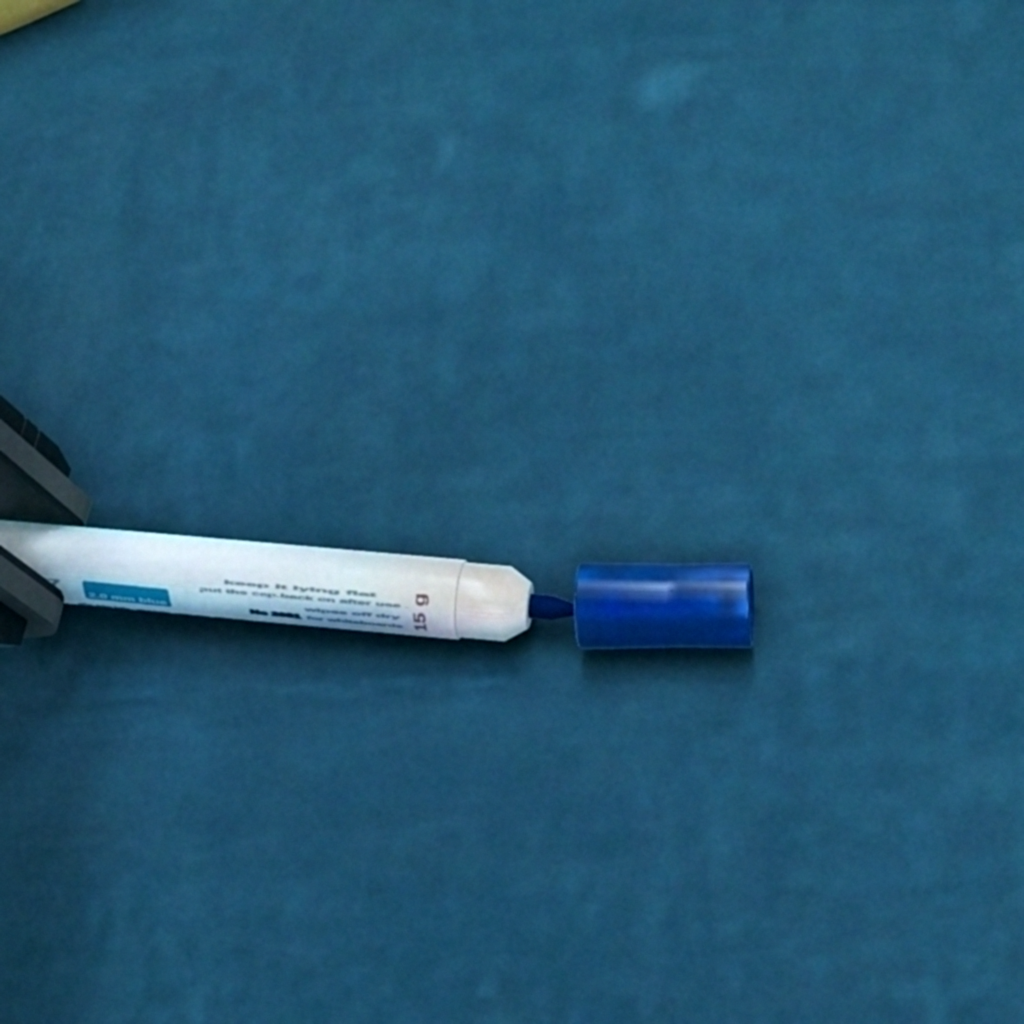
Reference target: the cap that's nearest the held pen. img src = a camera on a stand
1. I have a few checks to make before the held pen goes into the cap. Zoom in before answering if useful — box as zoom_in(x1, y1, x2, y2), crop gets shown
zoom_in(410, 500, 600, 690)
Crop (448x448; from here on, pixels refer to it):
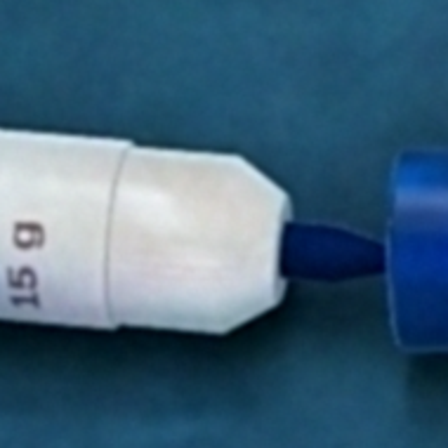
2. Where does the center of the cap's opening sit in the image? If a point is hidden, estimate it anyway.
(401, 249)
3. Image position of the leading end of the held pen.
(389, 258)
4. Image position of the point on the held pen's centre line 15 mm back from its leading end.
(190, 241)
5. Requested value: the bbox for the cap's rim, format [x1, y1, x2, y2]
[388, 158, 414, 342]
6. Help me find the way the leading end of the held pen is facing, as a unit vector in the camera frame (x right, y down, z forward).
[0.98, 0.08, -0.15]
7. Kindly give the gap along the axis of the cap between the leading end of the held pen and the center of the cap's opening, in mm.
0.9
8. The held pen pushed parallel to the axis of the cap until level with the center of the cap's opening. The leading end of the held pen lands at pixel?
(401, 258)
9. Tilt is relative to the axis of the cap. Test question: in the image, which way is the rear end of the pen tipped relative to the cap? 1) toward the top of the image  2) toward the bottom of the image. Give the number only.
1
